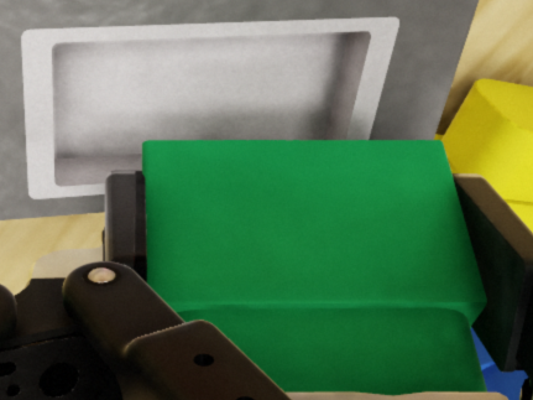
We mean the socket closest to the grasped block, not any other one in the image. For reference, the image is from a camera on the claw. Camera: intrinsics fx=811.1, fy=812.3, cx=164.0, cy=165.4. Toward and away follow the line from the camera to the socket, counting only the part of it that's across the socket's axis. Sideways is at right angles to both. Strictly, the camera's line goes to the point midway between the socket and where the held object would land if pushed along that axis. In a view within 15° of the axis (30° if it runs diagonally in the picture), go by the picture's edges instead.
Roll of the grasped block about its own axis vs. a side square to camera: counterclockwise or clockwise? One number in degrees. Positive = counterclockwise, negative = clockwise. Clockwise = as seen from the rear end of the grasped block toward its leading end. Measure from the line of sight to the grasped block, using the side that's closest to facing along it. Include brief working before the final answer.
Across its leading end, its midline runs from (141, 184) to (423, 183)
Square to the camera, that would run from (144, 202) to (428, 164)
So it's rolled about 13° clockwise
Answer: -13
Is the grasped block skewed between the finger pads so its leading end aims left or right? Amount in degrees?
left, 1 degree
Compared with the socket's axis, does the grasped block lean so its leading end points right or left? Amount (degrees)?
right, 15 degrees
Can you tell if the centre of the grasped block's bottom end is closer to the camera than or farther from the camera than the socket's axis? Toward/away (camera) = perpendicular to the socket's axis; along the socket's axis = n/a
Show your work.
Leading end at (283, 183), socket at (209, 110)
Gap along the axis ≈ 11.1 mm
Pushed straight in, it lands at (268, 154)
Its miss has a component of 64.0 px farther from the camera
Scale that way ≈ 3.44 px/mm
Offset = 64.0 / 3.44 = 18.6 mm
Answer: farther
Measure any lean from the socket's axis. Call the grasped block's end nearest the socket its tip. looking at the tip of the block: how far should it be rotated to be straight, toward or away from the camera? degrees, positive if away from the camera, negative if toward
+10°
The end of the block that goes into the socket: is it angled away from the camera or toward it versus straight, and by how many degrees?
Toward the camera, 10°
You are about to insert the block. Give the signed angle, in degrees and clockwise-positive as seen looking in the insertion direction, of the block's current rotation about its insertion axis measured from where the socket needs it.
-4°
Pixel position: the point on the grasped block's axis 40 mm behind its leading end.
(306, 352)
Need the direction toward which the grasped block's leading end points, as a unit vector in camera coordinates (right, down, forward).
[-0.02, -0.80, 0.60]
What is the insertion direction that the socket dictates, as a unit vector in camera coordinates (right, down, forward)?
[-0.19, -0.60, 0.77]
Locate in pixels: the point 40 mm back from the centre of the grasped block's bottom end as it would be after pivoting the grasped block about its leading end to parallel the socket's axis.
(350, 319)
